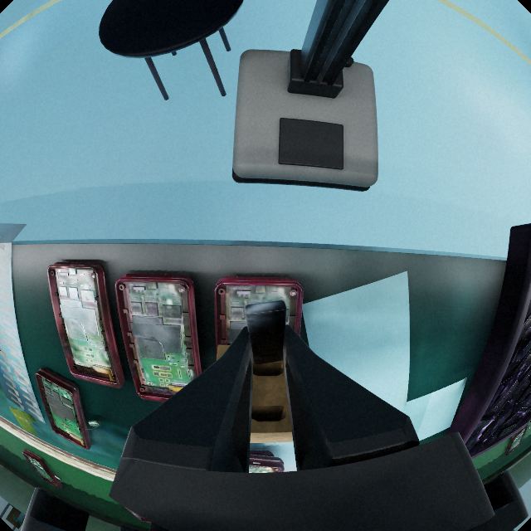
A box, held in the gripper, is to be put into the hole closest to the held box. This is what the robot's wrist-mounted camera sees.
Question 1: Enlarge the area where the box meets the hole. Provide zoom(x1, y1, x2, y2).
zoom(210, 280, 340, 410)
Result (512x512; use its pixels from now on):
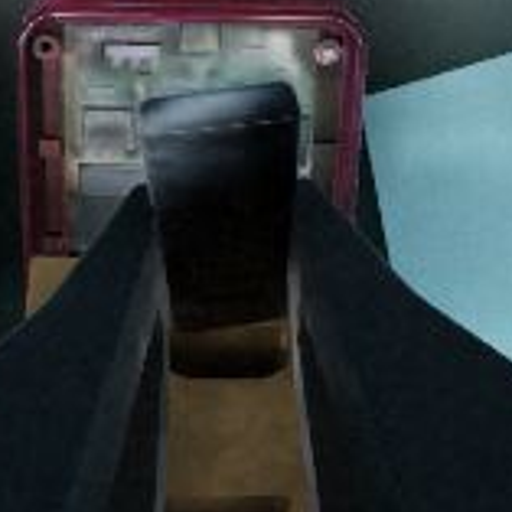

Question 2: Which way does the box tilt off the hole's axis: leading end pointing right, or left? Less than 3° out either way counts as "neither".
Right

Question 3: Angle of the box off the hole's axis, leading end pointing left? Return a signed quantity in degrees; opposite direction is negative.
-4

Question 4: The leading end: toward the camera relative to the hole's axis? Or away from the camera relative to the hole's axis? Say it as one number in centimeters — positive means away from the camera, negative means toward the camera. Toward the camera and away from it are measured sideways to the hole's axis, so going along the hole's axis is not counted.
0.0

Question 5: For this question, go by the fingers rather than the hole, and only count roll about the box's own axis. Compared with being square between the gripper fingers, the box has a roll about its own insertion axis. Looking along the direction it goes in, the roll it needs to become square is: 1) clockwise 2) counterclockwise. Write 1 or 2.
1
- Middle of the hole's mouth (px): (224, 352)
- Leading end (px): (229, 314)
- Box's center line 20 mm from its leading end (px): (225, 239)
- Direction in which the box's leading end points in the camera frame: [0.03, 0.74, 0.68]
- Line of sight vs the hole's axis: 25°
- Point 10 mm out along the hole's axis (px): (227, 322)
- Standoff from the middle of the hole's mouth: 1.3 cm
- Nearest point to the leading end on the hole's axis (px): (228, 311)
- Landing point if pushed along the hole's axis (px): (225, 354)
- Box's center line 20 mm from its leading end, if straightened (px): (237, 237)
